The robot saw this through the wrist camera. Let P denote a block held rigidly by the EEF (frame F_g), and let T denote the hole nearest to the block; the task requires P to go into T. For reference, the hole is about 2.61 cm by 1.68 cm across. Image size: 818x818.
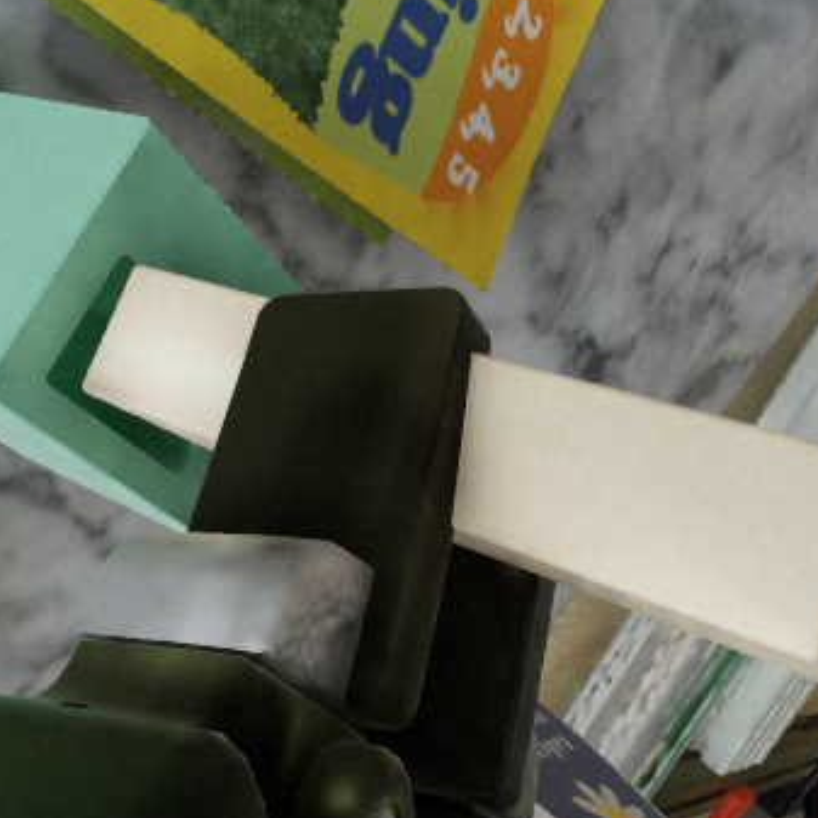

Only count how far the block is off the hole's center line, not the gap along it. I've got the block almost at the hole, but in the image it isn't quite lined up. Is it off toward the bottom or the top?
top

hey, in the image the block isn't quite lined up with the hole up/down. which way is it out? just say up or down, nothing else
up

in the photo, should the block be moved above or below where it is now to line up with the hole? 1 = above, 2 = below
2

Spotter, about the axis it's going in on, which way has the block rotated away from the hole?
Counterclockwise

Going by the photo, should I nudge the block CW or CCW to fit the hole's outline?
Nudge it 8.8° CW.

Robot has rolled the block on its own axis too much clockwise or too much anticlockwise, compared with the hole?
anticlockwise

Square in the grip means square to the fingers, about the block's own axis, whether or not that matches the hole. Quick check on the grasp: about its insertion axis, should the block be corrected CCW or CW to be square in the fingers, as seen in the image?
CW

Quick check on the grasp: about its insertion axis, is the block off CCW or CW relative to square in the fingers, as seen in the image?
CCW

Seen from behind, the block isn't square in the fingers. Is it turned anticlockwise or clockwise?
anticlockwise
